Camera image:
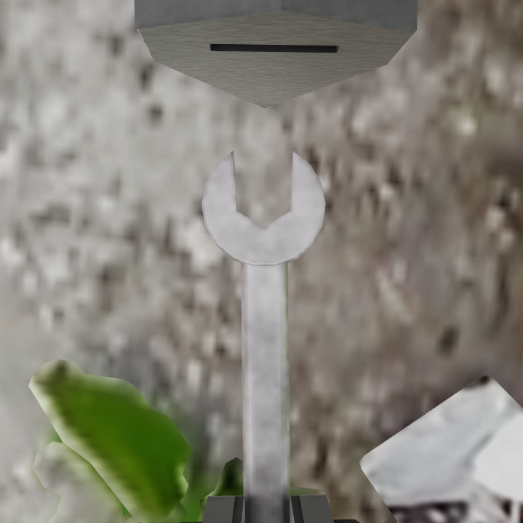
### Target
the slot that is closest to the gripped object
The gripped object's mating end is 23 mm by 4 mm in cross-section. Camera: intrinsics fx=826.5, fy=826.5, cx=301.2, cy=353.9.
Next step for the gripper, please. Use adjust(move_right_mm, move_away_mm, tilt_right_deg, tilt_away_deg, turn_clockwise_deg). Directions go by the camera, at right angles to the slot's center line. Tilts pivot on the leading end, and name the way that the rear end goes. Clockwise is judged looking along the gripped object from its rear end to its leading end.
adjust(2.3, 12.2, 0, 7, 1)

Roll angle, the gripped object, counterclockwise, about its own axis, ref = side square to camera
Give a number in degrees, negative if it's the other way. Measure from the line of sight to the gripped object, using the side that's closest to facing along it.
0.0
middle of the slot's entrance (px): (274, 48)
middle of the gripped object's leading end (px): (263, 152)
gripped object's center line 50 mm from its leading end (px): (266, 419)
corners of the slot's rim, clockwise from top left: (209, 43), (340, 45), (336, 52), (210, 51)
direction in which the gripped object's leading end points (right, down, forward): [-0.01, -1.00, -0.02]
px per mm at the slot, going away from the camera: 1.1
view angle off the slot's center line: 78.2 degrees
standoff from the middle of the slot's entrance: 2.1 cm
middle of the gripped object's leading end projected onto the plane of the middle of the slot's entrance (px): (262, 33)
